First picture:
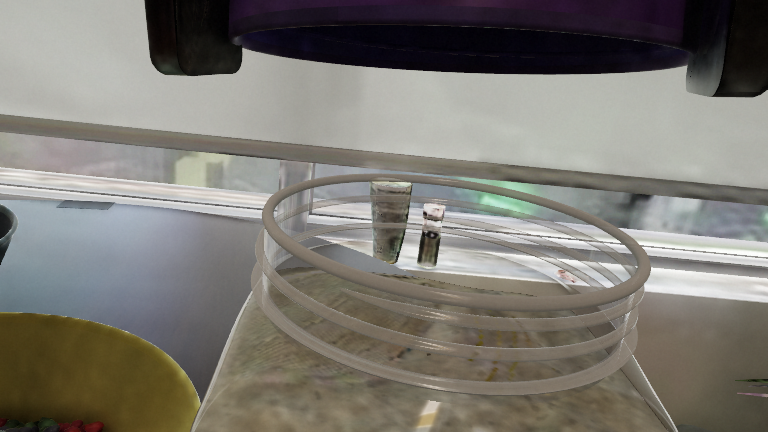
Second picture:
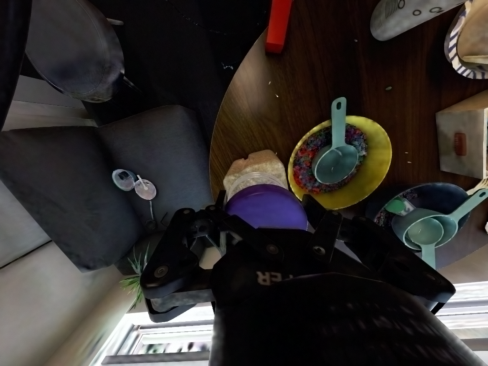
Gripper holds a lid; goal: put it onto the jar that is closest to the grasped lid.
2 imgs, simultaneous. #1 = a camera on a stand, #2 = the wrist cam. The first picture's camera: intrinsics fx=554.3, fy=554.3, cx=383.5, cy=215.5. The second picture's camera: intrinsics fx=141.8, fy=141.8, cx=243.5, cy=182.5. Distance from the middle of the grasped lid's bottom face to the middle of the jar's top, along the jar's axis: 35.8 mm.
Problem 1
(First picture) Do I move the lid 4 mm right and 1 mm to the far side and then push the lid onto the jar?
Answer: Not yet. Tilt the lid's tail end 4° right and 5° to the near side, pivoting on its leading end. Then make that move, and guide it straight on.
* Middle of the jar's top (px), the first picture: (449, 216)
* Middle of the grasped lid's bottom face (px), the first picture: (453, 58)
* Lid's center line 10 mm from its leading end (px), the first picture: (457, 9)
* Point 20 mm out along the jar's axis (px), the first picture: (461, 132)
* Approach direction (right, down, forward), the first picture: [-0.10, 0.95, 0.28]
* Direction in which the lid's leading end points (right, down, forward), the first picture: [-0.05, 0.98, 0.19]
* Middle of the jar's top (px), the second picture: (258, 206)
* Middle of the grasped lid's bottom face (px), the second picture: (262, 220)
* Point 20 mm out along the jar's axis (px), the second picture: (258, 214)
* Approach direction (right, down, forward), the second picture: [0.06, -0.36, 0.93]
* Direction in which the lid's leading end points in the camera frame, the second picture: [-0.01, -0.44, 0.90]
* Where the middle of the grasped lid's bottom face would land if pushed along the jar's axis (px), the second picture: (260, 205)
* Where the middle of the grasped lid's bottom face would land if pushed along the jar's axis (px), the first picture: (433, 216)
